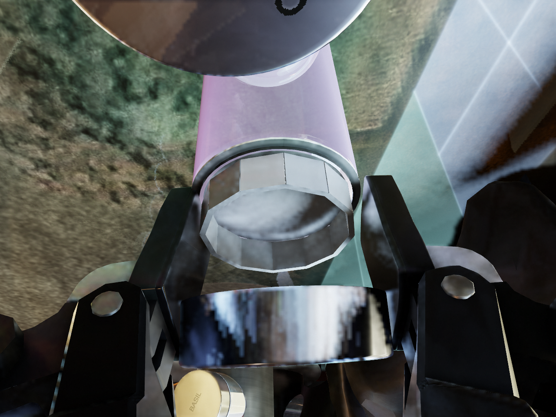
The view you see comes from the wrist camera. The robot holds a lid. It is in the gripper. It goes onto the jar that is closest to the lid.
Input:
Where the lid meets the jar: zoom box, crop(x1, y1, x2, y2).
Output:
crop(180, 120, 460, 400)
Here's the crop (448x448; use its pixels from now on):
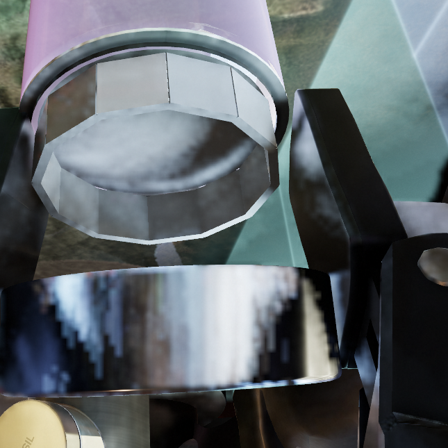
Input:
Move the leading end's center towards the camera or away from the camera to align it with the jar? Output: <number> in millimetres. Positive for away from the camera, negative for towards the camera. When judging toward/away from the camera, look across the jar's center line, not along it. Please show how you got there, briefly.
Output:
Leading end at [165, 287], jar at [157, 184]
Gap along the axis ≈ 17.1 mm
Pushed straight on, it lands at [159, 182]
Its miss has a component of 1.4 px towards the camera
Scale that way ≈ 3.68 px/mm
Offset = 1.4 / 3.68 = 0.4 mm
=> +0.4
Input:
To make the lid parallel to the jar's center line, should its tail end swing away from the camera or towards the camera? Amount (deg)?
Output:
19 deg towards
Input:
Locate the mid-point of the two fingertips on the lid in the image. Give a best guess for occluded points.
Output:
[160, 147]
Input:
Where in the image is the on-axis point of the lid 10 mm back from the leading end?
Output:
[169, 365]
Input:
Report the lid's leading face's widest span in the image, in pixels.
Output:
329
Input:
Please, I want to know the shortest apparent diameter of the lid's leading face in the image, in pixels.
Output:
35
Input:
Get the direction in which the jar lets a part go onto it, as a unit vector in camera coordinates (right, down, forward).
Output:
[-0.04, -0.79, 0.61]
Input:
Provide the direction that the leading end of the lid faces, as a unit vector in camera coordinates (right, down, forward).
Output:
[-0.05, -0.95, 0.31]
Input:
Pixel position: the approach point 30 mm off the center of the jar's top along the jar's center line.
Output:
[167, 385]
